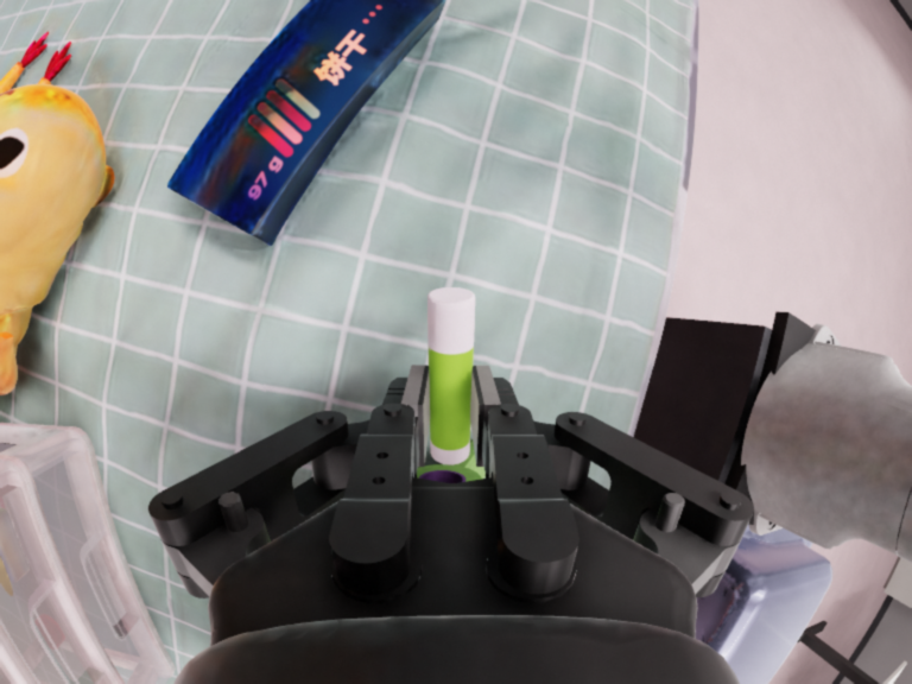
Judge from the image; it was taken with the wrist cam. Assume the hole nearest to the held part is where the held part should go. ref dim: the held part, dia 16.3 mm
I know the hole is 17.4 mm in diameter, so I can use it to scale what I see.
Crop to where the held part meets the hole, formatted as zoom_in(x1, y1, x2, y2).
zoom_in(320, 310, 560, 550)
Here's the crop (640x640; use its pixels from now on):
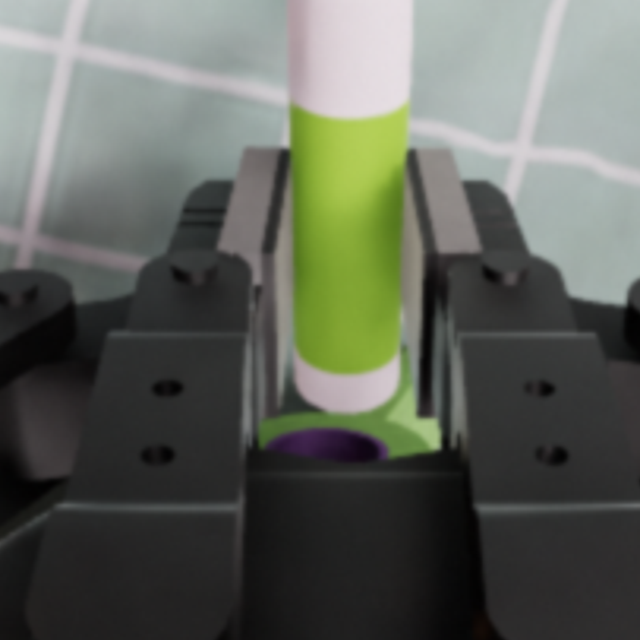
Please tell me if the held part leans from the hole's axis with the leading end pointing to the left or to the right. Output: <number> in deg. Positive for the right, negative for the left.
0
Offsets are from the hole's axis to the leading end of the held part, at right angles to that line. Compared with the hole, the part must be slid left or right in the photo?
Left
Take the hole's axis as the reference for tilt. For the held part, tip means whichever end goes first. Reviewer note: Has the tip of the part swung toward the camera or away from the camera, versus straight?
The tip has swung 20° away from the camera.
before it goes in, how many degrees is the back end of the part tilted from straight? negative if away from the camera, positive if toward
+20°
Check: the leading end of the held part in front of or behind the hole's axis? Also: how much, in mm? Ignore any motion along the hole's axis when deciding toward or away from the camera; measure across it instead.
1.7 mm behind
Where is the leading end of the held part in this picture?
(346, 381)
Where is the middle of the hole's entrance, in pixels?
(325, 451)
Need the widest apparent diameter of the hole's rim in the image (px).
109
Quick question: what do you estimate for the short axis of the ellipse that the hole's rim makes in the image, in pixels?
44
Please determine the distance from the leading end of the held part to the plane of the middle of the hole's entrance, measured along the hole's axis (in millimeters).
11.5
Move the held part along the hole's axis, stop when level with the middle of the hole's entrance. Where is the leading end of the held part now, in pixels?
(346, 447)
